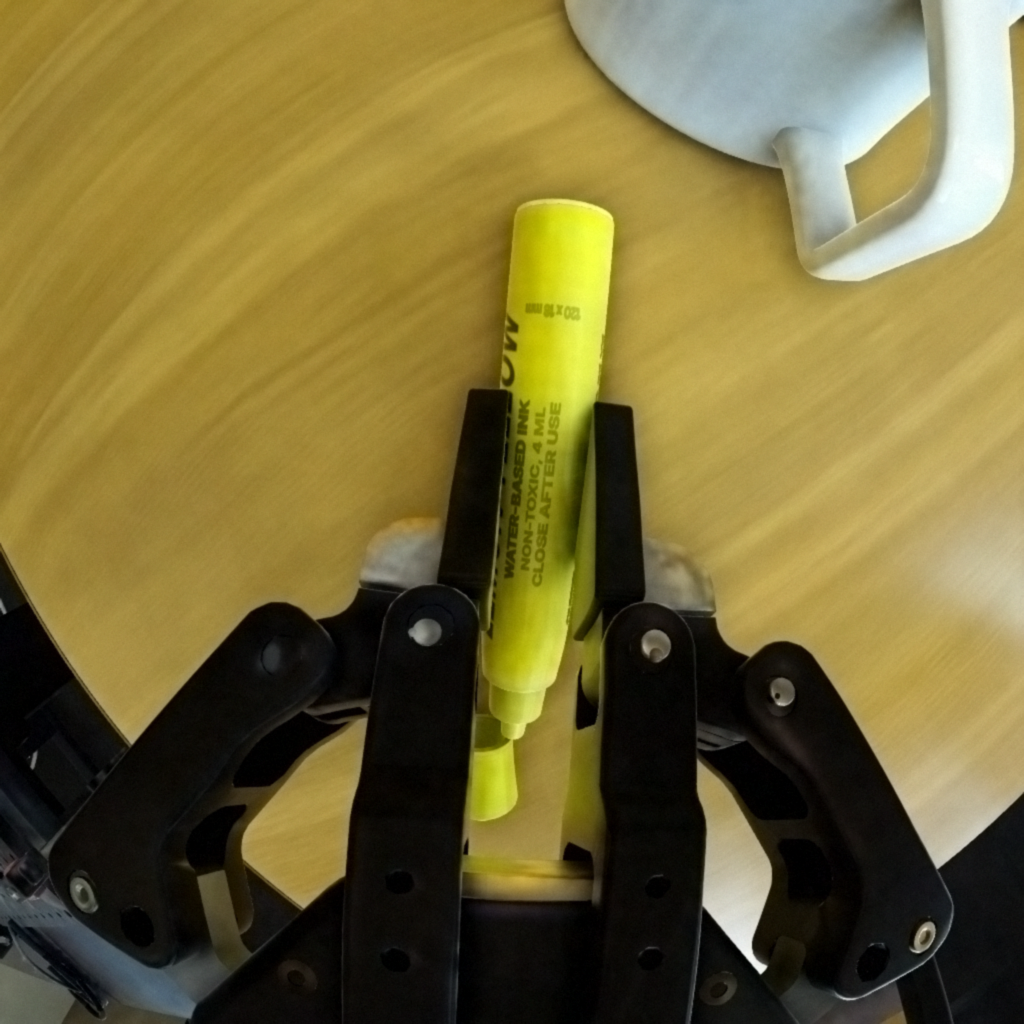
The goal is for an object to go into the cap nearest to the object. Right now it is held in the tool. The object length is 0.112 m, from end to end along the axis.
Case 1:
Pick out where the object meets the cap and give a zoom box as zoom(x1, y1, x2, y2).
zoom(420, 610, 620, 810)
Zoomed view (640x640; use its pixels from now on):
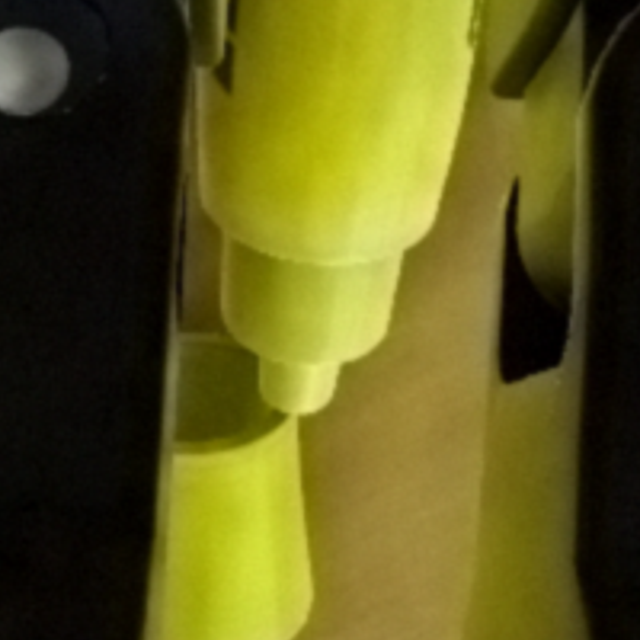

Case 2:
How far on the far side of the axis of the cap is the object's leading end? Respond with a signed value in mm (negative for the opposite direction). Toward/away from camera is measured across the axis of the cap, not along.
-4

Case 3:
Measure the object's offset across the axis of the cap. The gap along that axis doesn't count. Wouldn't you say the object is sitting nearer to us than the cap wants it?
Yes

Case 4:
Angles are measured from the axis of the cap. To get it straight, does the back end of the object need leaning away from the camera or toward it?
Away from the camera

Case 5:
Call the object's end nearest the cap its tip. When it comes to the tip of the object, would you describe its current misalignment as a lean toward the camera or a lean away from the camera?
Away

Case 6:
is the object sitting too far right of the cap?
yes

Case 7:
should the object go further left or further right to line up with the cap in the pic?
further left
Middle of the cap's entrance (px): [192, 389]
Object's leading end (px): [293, 412]
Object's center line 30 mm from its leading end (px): [333, 58]
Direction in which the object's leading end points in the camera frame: [-0.09, 0.96, 0.26]
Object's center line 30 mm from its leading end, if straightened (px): [299, 48]
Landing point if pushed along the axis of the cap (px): [293, 418]
